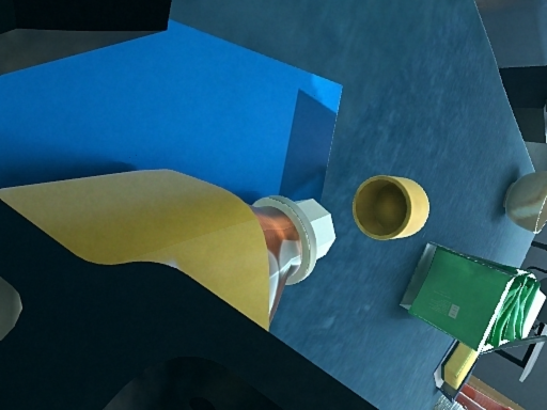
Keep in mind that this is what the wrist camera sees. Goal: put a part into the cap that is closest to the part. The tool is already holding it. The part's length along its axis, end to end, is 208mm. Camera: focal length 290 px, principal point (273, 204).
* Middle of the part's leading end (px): (310, 227)
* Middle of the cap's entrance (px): (379, 207)
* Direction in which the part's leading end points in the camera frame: [0.71, -0.22, 0.67]
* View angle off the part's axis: 43 deg
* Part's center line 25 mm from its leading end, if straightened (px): (260, 230)
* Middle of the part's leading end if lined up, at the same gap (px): (326, 208)
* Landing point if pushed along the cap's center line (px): (362, 223)

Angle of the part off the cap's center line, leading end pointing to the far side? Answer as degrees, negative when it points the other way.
4

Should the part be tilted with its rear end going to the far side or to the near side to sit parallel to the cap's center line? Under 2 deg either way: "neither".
Far side

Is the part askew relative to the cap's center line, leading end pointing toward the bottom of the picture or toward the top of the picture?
Up

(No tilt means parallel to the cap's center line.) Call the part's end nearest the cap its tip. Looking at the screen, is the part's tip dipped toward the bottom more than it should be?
No

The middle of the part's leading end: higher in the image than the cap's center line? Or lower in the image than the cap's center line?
Lower

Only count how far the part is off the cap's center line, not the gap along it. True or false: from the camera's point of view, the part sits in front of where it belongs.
False

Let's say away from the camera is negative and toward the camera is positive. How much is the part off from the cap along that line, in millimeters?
-9.3 mm
